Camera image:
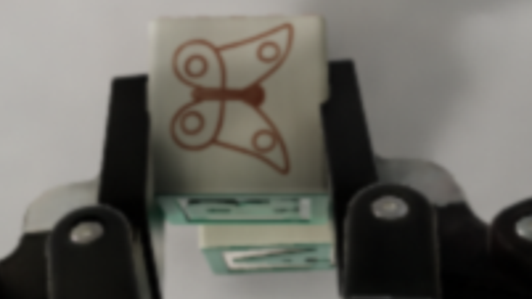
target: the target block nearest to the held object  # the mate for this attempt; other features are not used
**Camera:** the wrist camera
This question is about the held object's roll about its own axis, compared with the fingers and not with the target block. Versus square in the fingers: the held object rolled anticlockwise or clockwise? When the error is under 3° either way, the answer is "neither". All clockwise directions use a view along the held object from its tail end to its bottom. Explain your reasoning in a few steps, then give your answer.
Across its bottom, its midline runs from (168, 146) to (327, 143)
Square in the fingers, that would run from (168, 151) to (326, 138)
So it's rolled about 4° clockwise
Final answer: Clockwise
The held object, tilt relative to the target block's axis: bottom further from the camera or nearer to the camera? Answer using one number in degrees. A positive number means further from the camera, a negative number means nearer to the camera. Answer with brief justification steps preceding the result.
Bottom at (247, 144)
30 mm back along its center line: (238, 101)
If it were straight, that would be at (235, 95)
The difference has a component of 6.7 px nearer to the camera
At about 5.84 px/mm, that's 6.7 / 5.84 = 1.1 mm
Its tail end leans asin(1.1 / 30) = 2° that way, so its bottom points further from the camera
Final answer: 2
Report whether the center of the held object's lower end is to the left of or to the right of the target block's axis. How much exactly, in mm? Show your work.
Bottom at (247, 144), target block at (274, 164)
Gap along the axis ≈ 1.2 mm
Pushed straight on, it lands at (247, 146)
Its miss has a component of 23.1 px to the left
Scale that way ≈ 5.33 px/mm
Offset = 23.1 / 5.33 = 4.3 mm
Final answer: Left, 4.3 mm
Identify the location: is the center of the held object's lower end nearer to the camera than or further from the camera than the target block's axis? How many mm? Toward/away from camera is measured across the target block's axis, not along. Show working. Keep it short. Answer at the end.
Bottom at (247, 144), target block at (274, 164)
Gap along the axis ≈ 1.2 mm
Pushed straight on, it lands at (247, 146)
Its miss has a component of 22.6 px further from the camera
Scale that way ≈ 5.17 px/mm
Offset = 22.6 / 5.17 = 4.4 mm
Final answer: Further, 4.4 mm
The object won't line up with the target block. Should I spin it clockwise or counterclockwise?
Spin it 2° counterclockwise.
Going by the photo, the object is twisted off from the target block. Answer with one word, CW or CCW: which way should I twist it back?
CCW
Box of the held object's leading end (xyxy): [167, 65, 329, 226]
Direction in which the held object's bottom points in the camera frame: [0.10, 0.33, 0.94]
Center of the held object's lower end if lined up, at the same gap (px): (274, 162)
